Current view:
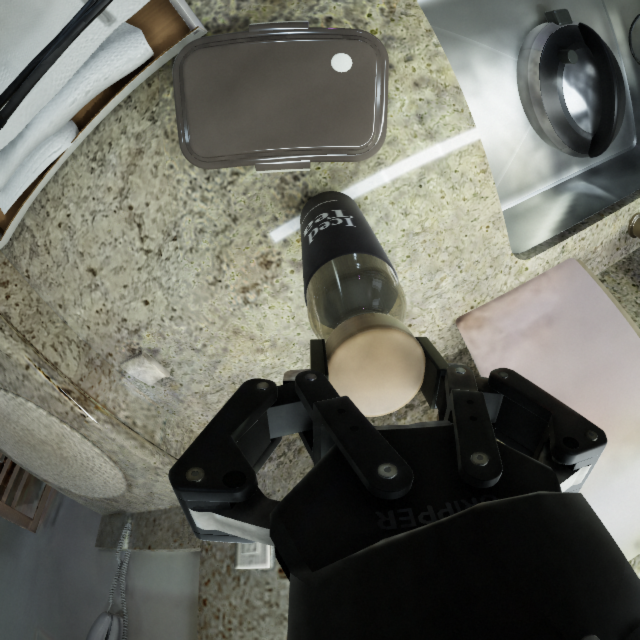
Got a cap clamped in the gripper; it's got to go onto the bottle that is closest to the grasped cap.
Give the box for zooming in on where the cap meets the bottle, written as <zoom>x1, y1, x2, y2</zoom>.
<zoom>280, 240, 480, 440</zoom>
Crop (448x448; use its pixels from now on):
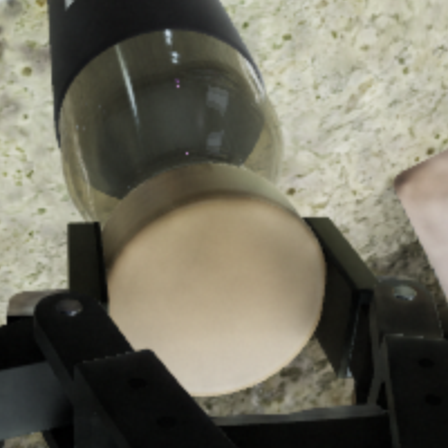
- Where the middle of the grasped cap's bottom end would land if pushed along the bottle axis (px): (183, 198)
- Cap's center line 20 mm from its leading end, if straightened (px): (216, 324)
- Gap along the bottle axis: 23.7 mm
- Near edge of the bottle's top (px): (175, 164)

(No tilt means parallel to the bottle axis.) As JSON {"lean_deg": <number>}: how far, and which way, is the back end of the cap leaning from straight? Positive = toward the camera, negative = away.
{"lean_deg": 17}
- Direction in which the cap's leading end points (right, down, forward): [-0.04, -0.34, 0.94]
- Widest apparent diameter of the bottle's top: 153 px
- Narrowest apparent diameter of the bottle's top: 113 px
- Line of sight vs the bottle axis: 42°
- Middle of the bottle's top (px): (192, 223)
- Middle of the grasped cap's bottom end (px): (200, 260)

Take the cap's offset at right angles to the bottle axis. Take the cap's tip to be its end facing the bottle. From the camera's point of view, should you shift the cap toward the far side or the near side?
The far side
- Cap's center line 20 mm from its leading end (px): (216, 302)
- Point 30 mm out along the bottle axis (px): (214, 305)
